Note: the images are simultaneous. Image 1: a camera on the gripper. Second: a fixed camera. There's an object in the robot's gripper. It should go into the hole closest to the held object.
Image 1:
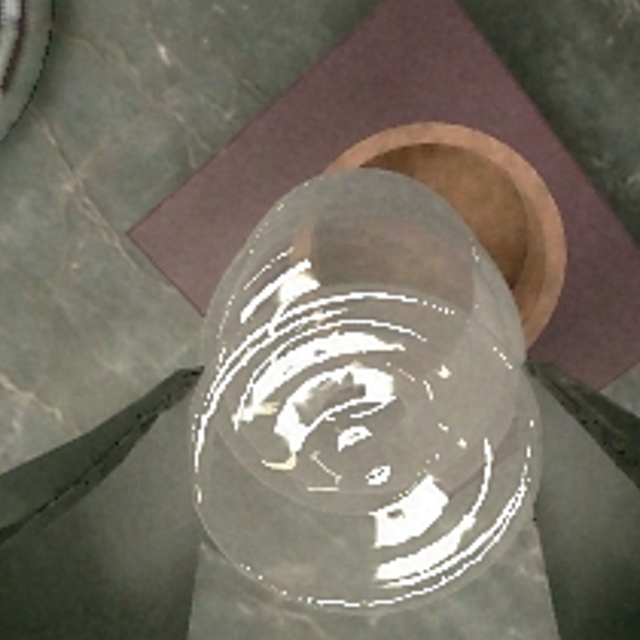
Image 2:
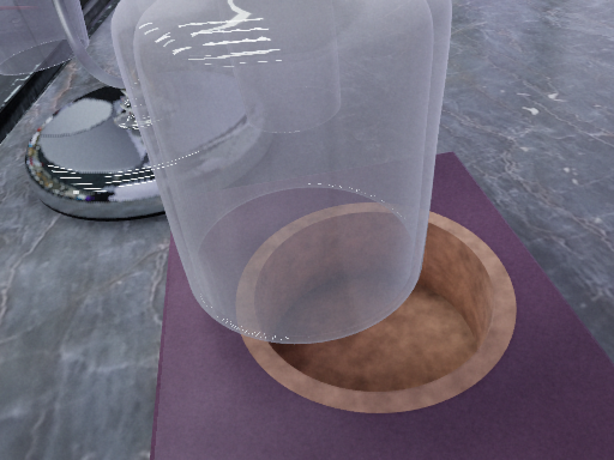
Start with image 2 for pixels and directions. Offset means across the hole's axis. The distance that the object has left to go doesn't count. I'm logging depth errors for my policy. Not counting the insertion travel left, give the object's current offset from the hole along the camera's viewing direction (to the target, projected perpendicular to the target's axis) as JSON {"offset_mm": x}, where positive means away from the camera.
{"offset_mm": 6}

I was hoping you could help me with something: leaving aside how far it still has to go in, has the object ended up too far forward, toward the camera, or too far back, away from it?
back

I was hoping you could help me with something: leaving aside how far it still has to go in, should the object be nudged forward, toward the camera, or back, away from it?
forward

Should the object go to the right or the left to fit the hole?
It should go to the right.

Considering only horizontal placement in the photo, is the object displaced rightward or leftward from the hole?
It's displaced leftward.

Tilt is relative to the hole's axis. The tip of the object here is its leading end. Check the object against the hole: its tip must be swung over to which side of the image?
Right

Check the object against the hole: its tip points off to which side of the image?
Left
